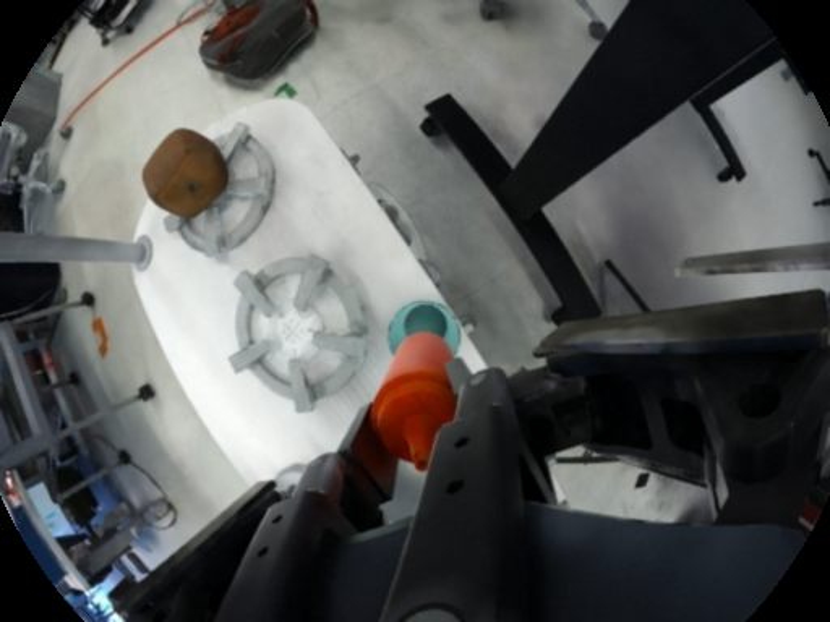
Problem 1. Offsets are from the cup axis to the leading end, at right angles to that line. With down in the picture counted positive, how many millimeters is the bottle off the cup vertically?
11 mm
